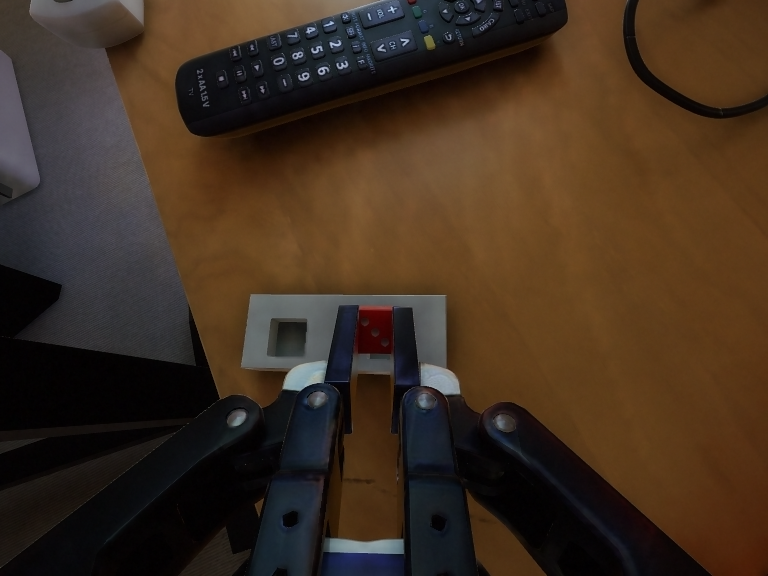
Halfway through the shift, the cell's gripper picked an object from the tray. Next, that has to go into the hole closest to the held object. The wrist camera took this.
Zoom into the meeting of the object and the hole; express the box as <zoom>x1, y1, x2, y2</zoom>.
<zoom>340, 290, 440, 390</zoom>
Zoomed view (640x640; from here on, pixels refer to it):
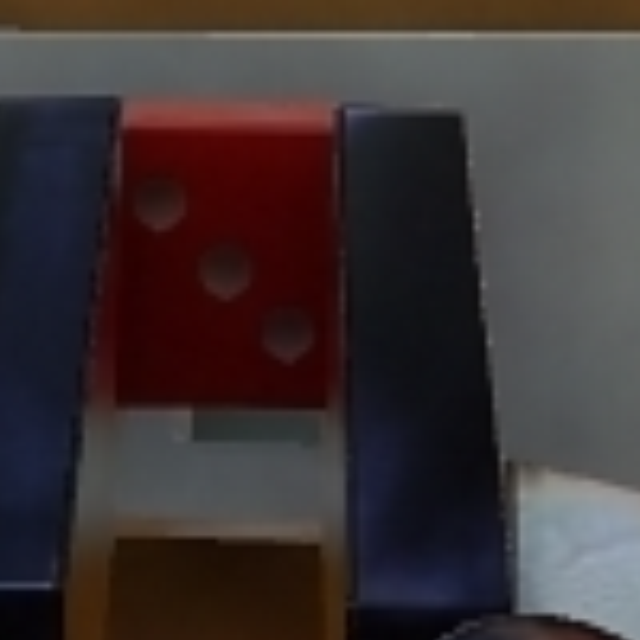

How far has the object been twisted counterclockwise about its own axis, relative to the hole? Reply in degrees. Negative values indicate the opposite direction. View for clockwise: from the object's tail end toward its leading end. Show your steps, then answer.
Across its leading end, its midline runs from (101, 230) to (361, 233)
Matched to the hole, that would run from (101, 230) to (361, 234)
So it's rolled about 0°
Answer: 0

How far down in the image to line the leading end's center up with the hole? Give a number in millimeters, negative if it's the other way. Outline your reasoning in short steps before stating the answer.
Leading end at (231, 232), hole at (301, 314)
Gap along the axis ≈ 20.2 mm
Pushed straight in, it lands at (273, 284)
Its miss has a component of 30.9 px up in the image
Scale that way ≈ 14.79 px/mm
Offset = 30.9 / 14.79 = 2.1 mm
Answer: 2.1

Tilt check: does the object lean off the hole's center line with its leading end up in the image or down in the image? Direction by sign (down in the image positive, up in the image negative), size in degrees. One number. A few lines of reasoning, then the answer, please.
Leading end at (231, 232)
10 mm back along its center line: (226, 253)
If it were straight, that would be at (206, 201)
The difference has a component of 51.3 px down in the image
At about 17.75 px/mm, that's 51.3 / 17.75 = 2.9 mm
Its tail end leans asin(2.9 / 10) = 17° that way, so its leading end points up in the image
Answer: -17

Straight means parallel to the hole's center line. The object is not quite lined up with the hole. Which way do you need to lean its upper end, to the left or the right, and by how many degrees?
To the left, 6°

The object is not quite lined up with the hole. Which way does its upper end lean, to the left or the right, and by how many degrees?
To the right, 6°

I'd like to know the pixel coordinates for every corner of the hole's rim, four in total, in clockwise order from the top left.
(180, 186), (431, 189), (426, 447), (168, 441)

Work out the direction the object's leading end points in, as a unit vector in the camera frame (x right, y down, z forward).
[0.01, -0.02, 1.00]

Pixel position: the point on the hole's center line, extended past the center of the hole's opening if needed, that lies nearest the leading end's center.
(262, 266)
